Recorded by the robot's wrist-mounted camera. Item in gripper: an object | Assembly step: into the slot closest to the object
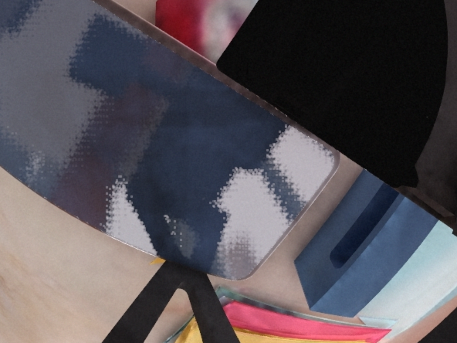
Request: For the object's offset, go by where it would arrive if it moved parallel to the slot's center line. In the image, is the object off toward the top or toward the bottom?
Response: Bottom

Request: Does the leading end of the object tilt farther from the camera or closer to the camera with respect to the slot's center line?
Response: Farther

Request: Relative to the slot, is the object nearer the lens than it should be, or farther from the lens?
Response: Farther

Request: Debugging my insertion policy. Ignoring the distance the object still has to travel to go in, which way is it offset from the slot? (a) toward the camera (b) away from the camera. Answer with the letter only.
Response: b

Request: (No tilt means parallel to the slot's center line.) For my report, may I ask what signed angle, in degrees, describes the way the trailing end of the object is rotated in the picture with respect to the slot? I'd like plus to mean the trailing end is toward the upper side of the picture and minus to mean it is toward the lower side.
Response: -2°

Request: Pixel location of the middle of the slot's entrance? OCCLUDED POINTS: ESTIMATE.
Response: [384, 197]

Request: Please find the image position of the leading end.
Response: [290, 223]

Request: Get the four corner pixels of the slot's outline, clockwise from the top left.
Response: [423, 118], [442, 124], [336, 272], [328, 255]

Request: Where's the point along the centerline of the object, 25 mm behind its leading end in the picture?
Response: [239, 203]

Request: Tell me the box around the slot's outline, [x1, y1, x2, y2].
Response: [328, 118, 442, 272]

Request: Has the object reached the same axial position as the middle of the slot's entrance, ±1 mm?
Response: No

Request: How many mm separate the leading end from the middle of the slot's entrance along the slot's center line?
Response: 30 mm

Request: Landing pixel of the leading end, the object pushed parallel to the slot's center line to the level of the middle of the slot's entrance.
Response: [340, 244]

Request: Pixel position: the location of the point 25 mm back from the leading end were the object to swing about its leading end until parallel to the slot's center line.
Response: [238, 198]
